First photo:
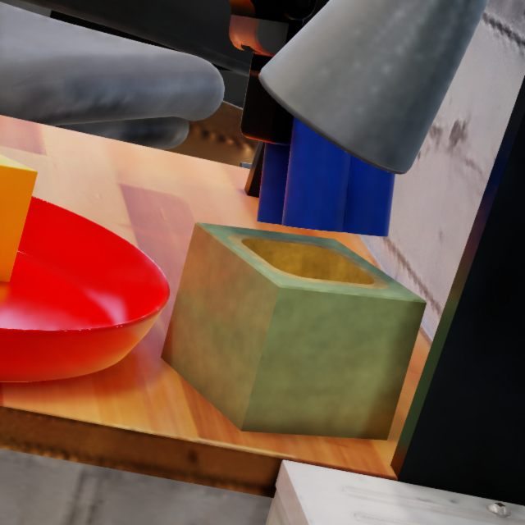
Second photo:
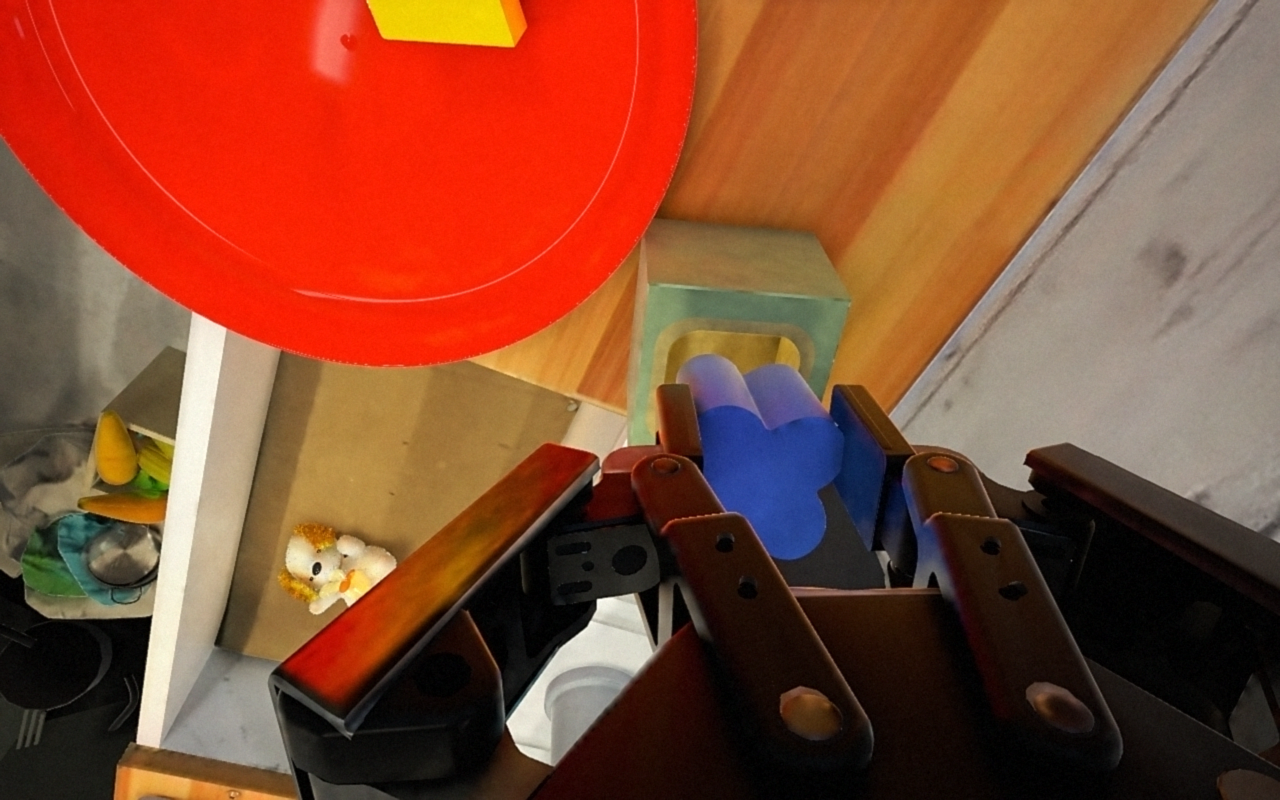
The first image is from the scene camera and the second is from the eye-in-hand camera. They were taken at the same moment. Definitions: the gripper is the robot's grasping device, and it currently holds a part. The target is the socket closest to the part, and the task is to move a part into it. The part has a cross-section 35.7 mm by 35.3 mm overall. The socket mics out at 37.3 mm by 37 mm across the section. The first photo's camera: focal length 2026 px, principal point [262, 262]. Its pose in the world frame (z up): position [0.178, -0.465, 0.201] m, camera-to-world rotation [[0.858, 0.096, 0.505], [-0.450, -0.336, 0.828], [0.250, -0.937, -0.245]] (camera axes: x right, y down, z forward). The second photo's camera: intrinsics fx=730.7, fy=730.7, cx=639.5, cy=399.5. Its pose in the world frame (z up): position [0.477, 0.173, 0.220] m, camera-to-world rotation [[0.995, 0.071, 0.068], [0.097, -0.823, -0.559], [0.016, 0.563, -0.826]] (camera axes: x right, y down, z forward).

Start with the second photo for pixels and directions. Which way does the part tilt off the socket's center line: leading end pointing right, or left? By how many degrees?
left, 3 degrees
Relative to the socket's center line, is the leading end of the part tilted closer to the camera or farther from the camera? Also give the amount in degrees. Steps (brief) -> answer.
If it were straight, the part would be seen about 37° from end-on
It's seen about 23° from end-on
Its rear end leans 37 - 23 = 14° closer to the camera, so its leading end points farther from the camera
So: farther, 14 degrees
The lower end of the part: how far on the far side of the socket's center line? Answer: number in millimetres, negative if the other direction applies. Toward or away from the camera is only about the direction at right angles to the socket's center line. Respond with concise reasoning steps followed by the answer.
The second photo: leading end at [733, 420], socket at [728, 390]
The first photo: leading end at [322, 229], socket at [308, 261]
Let g be the gap along the axis, d the offset away from the second photo's camera, and s the offset to the right in the second photo
s ≈ -0.2 mm
In the second photo it looks 8.4 mm out along the axis: 0.56 g + 0.83 d = 8.4
In the first photo it looks 10.9 mm out along the axis: 0.97 g - 0.15 d + 0.19 s = 10.9
Solving: g = 11.6 mm, d = 2.3 mm
So: 2.3
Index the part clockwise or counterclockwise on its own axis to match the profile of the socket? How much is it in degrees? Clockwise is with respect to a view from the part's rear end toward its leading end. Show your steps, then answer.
Across its leading end, its midline runs from [669, 411] to [796, 429]
Matched to the socket, that would run from [669, 415] to [797, 425]
So it's rolled about 4° clockwise
So: counterclockwise, 4 degrees
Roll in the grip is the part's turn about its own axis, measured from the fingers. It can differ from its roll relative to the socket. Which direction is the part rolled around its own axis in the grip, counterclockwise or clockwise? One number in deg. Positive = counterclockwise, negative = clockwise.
-9
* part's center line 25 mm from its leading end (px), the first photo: [331, 150]
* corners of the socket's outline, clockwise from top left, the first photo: [232, 236], [328, 247], [385, 286], [285, 275]
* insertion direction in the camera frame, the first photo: [-0.25, 0.94, 0.25]
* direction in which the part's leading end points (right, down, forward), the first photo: [-0.11, 0.99, 0.04]
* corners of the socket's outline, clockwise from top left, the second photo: [671, 327], [806, 337], [778, 446], [656, 437]
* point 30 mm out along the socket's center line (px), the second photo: [742, 456]
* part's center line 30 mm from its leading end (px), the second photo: [751, 467]
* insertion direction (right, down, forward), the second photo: [-0.02, -0.56, 0.83]
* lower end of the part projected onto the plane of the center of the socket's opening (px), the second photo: [728, 396]
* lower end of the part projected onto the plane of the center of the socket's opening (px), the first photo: [312, 263]
